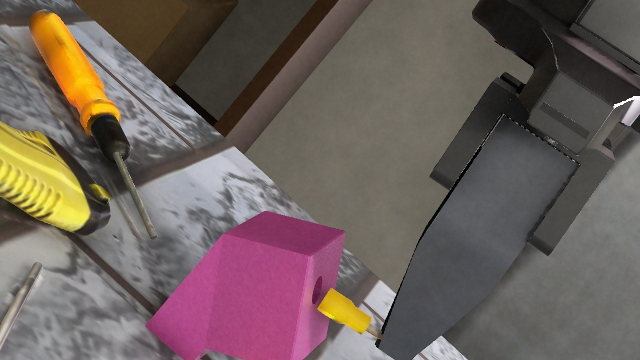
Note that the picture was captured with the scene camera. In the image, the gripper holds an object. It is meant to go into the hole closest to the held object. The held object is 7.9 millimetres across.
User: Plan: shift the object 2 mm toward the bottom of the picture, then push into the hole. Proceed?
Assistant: Not yet. That move goes the wrong way. Swing the object's tail end 18° toward the top of the picture and 14° toward the viewer, pivoting on its leading end. Move the object 2 mm toward the top of the picture. Then guide it straight in.

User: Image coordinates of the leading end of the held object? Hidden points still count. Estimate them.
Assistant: (323, 298)

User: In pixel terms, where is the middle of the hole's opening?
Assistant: (317, 290)

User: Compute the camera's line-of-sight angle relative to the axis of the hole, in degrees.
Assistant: 76

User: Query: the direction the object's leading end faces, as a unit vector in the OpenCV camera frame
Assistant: [-0.84, -0.54, 0.05]

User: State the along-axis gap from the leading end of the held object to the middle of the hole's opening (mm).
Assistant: 3

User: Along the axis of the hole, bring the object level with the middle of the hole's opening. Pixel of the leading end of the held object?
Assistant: (315, 296)
